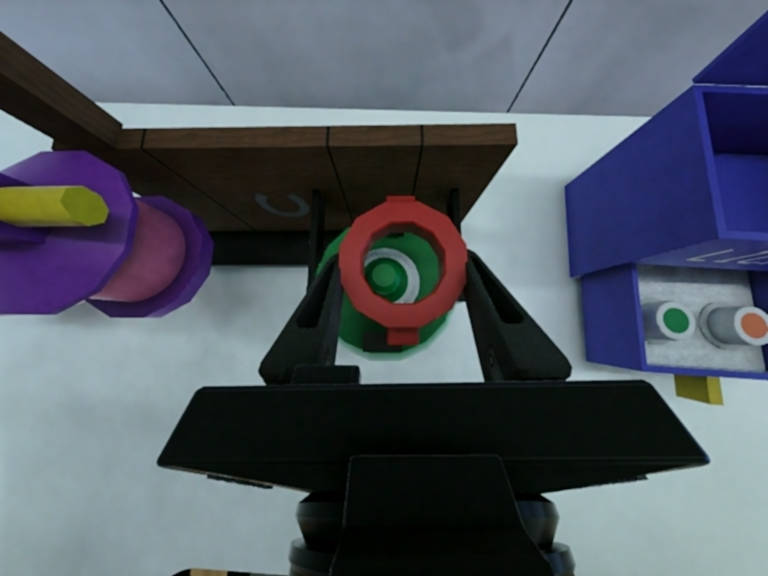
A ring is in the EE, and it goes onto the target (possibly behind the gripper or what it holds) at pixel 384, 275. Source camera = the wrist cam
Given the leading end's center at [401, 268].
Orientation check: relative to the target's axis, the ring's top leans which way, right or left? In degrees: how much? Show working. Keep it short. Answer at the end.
Leading end at [401, 268]
10 mm back along its center line: [402, 263]
If it were straight, that would be at [402, 263]
The difference has a component of 0.0 px right
At about 2.01 px/mm, that's 0.0 / 2.01 = 0.0 mm
Its top leans asin(0.0 / 10) = 0° that way
Final answer: 0 deg

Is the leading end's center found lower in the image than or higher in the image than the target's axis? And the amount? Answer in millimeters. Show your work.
Leading end at [401, 268], target at [384, 275]
Gap along the axis ≈ 13.5 mm
Pushed straight on, it lands at [400, 273]
Its miss has a component of 1.1 px up in the image
Scale that way ≈ 1.64 px/mm
Offset = 1.1 / 1.64 = 0.7 mm
Final answer: 0.7 mm higher

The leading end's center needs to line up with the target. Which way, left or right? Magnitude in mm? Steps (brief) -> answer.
Leading end at [401, 268], target at [384, 275]
Gap along the axis ≈ 13.5 mm
Pushed straight on, it lands at [400, 273]
Its miss has a component of 15.9 px right
Scale that way ≈ 1.67 px/mm
Offset = 15.9 / 1.67 = 9.5 mm
Final answer: 9.5 mm left
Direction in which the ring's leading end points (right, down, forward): [0.02, 0.14, 0.99]
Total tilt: 1 deg
